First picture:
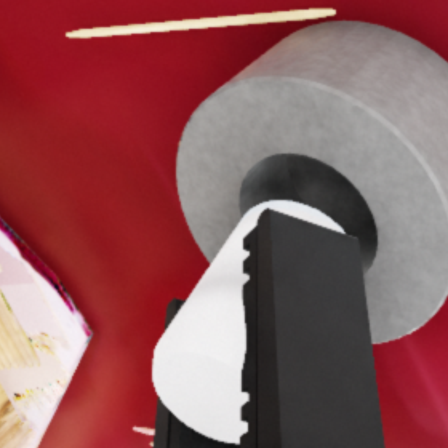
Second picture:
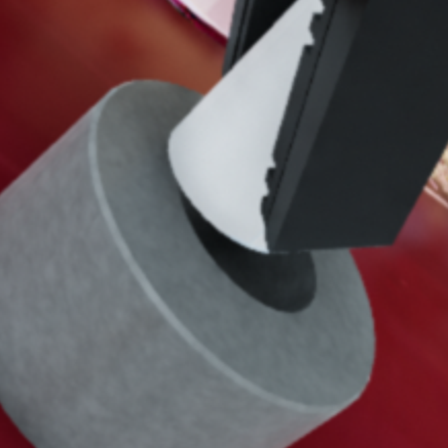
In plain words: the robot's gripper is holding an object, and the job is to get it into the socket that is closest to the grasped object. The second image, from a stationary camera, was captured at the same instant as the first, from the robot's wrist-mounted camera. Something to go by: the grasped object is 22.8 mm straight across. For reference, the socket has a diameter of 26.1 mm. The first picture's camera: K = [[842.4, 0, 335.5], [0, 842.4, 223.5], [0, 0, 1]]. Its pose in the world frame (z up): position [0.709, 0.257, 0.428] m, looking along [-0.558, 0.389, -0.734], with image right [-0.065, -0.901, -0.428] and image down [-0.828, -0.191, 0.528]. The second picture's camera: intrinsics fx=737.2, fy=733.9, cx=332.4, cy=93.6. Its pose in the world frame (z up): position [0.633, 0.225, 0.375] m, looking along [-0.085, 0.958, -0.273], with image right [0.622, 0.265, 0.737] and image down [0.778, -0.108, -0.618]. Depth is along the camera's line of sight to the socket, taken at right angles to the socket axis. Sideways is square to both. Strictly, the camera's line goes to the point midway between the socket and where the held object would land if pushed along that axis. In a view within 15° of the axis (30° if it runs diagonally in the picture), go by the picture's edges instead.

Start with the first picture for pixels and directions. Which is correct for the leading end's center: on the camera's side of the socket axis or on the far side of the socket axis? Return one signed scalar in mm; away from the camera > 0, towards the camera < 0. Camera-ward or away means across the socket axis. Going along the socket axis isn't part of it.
5

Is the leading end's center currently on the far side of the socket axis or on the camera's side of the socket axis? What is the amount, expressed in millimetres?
Far side, 5 mm

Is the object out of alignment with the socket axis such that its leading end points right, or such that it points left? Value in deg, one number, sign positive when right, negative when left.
-6.4

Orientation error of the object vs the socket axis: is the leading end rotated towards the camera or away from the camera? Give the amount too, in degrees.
Towards, 0.6 degrees

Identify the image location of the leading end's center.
[297, 255]

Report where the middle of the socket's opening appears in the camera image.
[306, 223]

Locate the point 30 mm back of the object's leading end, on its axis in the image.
[217, 387]

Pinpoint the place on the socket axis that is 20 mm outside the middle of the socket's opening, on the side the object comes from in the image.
[244, 295]

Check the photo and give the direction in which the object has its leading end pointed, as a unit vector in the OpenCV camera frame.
[0.35, -0.60, 0.72]

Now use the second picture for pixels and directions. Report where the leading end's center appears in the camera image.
[237, 183]

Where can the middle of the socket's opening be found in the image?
[250, 226]

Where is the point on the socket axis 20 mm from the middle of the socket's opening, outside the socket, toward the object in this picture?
[361, 137]

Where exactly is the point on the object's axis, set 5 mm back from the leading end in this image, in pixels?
[260, 160]

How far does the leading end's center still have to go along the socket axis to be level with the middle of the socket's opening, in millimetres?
2 mm

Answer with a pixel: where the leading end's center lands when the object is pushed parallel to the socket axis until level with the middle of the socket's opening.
[228, 190]

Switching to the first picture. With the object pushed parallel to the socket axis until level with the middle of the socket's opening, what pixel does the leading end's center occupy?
[302, 250]

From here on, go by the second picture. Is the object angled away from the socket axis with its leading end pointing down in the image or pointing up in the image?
Down

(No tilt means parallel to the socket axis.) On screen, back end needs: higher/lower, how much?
Lower, 4.5°

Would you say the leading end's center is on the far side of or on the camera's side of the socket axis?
Far side

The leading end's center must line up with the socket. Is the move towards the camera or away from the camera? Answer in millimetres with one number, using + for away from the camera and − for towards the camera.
-2
